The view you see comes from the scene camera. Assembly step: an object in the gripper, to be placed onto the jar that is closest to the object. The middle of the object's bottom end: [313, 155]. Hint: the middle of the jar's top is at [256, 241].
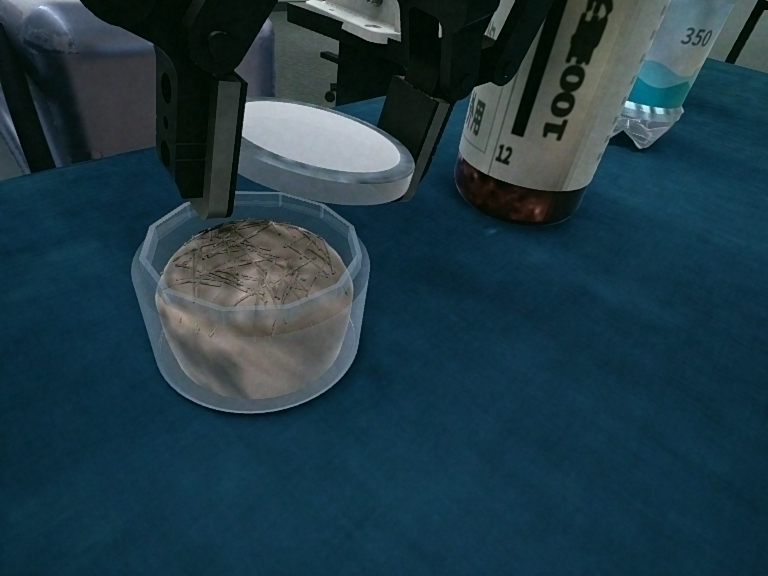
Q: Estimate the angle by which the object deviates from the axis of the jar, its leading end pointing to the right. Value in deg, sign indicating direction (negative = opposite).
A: -9
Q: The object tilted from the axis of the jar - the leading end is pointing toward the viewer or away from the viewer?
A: Toward
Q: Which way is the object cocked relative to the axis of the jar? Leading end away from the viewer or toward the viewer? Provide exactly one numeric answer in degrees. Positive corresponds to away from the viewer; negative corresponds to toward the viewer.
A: -3
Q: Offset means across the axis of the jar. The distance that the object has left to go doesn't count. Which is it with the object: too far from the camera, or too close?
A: Too far from the camera, 32.8 mm.
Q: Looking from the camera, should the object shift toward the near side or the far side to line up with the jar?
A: Near side
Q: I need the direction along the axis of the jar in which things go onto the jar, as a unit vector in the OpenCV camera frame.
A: [-0.13, 0.77, 0.62]
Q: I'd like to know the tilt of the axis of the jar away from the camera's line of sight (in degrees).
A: 56 degrees
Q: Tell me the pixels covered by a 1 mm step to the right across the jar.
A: 4.0
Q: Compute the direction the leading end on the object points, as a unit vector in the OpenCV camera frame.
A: [-0.27, 0.79, 0.55]
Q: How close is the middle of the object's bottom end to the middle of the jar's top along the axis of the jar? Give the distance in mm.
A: 9.7 mm
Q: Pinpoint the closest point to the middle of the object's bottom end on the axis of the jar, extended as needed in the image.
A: [254, 208]
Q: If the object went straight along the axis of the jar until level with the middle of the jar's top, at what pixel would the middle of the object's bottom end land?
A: [312, 184]
